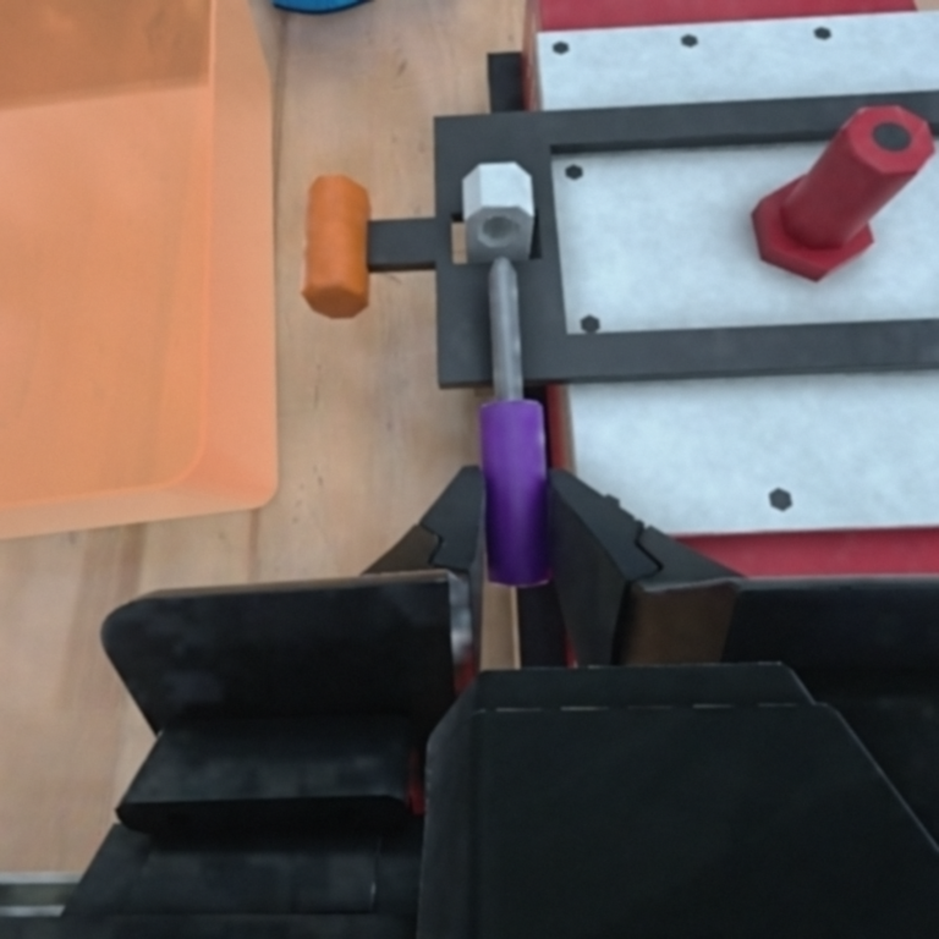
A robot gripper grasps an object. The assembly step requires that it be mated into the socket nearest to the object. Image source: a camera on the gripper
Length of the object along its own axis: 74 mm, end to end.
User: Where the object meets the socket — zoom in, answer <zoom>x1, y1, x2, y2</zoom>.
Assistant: <zoom>370, 190, 610, 430</zoom>
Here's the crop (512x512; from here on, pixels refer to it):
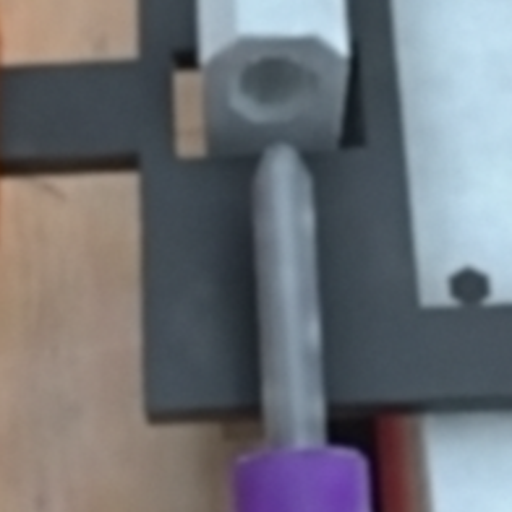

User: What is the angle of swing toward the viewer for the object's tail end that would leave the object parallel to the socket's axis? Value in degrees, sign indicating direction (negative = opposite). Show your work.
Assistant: Leading end at (279,148)
30 mm back along its center line: (294,420)
If it were straight, that would be at (293,402)
The difference has a component of 23.5 px away from the viewer
At about 3.96 px/mm, that's 23.5 / 3.96 = 5.9 mm
Its tail end leans asin(5.9 / 30) = 11° that way, so its leading end points toward the viewer
Answer: 11

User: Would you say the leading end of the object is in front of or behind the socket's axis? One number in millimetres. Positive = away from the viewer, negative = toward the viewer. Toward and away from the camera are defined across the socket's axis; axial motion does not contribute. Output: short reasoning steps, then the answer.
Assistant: Leading end at (279,148), socket at (273,90)
Gap along the axis ≈ 8.9 mm
Pushed straight in, it lands at (275,79)
Its miss has a component of 10.5 px toward the viewer
Scale that way ≈ 6.49 px/mm
Offset = 10.5 / 6.49 = 1.6 mm
Answer: -1.6
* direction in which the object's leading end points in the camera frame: [-0.05, -1.00, 0.05]
